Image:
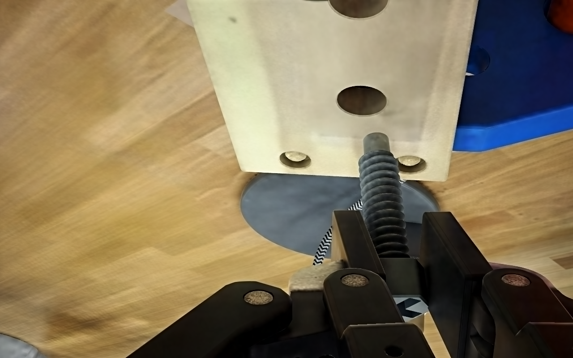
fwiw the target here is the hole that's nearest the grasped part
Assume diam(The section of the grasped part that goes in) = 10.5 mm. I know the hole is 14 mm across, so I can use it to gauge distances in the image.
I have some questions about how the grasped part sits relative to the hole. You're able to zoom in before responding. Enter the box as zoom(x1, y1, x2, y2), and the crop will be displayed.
zoom(300, 70, 540, 310)
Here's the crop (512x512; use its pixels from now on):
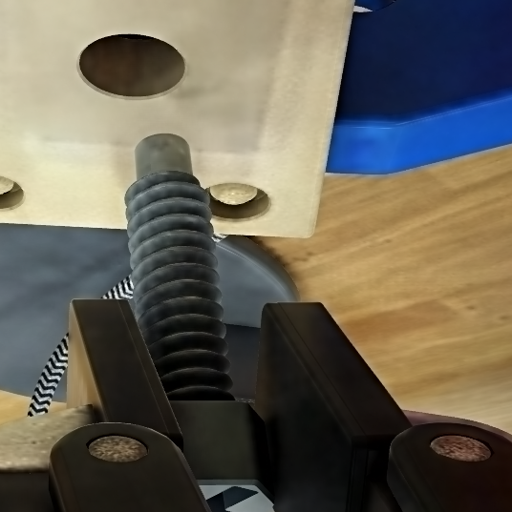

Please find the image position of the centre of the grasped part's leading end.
[161, 147]

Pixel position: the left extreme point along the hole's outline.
[79, 64]

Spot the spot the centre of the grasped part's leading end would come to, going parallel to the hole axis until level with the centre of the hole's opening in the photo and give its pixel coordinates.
[164, 97]

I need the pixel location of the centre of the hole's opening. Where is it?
[131, 68]

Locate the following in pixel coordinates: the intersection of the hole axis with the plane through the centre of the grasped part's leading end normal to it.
[127, 118]

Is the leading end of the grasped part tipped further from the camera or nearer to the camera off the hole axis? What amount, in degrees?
2° further

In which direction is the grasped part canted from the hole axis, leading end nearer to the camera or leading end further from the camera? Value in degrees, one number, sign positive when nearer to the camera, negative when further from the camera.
-2

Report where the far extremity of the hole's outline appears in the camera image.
[129, 98]

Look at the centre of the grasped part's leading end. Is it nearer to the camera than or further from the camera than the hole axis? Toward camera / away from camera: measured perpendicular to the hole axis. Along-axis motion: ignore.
further

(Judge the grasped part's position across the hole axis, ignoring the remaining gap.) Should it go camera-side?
Yes.

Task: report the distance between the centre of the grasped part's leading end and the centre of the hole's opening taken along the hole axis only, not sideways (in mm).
8

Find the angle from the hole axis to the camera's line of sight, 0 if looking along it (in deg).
53

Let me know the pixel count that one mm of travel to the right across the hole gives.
7.5

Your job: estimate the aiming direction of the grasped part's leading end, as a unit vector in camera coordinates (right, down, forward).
[-0.02, -0.85, 0.53]

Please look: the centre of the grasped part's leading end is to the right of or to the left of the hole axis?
right

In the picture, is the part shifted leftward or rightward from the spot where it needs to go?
It's shifted rightward.

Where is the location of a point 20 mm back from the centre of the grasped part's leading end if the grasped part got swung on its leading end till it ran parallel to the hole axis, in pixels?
[151, 278]

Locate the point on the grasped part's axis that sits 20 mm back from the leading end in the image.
[175, 276]
